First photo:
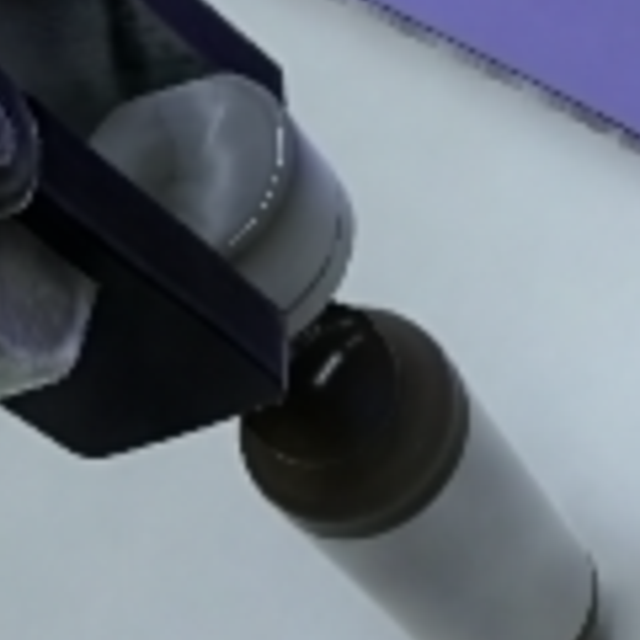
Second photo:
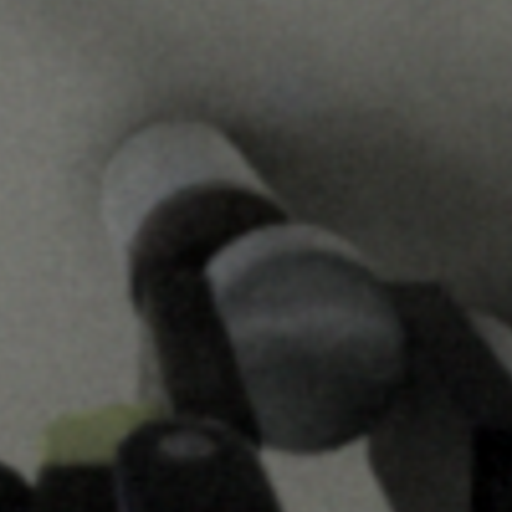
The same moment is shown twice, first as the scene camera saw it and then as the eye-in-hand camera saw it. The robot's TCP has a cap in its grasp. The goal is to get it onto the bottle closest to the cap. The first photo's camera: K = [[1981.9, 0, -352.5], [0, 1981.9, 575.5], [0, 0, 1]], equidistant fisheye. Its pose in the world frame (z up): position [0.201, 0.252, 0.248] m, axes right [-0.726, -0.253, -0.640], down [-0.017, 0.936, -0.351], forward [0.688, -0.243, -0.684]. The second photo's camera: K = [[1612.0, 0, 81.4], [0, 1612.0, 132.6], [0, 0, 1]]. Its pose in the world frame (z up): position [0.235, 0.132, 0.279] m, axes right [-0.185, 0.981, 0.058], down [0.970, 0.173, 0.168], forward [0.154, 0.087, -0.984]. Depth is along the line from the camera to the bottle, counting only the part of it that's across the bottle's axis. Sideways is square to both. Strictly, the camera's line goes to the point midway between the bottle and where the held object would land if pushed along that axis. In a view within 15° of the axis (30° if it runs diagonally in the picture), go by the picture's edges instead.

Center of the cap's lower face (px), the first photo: (243, 252)
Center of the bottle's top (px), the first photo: (308, 372)
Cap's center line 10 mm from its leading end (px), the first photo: (193, 194)
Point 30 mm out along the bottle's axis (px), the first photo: (172, 223)
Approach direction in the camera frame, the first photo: [0.64, 0.35, 0.68]
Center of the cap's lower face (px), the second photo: (285, 320)
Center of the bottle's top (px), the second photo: (233, 298)
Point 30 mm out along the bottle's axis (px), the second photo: (276, 375)
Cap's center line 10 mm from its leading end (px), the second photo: (303, 347)
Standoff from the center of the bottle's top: 25.6 mm
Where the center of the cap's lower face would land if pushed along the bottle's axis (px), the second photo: (248, 262)
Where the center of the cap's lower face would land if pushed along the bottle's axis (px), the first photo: (352, 378)

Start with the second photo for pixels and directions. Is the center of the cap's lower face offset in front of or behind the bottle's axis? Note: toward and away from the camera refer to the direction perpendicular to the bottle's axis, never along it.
In front

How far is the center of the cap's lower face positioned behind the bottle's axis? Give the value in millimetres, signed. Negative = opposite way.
-3.1

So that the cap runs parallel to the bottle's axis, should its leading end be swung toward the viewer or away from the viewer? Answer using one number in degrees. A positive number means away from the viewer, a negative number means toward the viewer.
-1

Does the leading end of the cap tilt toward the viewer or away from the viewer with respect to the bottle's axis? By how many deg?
1 degree away

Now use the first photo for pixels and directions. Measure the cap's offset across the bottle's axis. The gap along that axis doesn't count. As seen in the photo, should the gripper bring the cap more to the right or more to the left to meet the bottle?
It should bring it more to the left.

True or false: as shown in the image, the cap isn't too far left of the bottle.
True
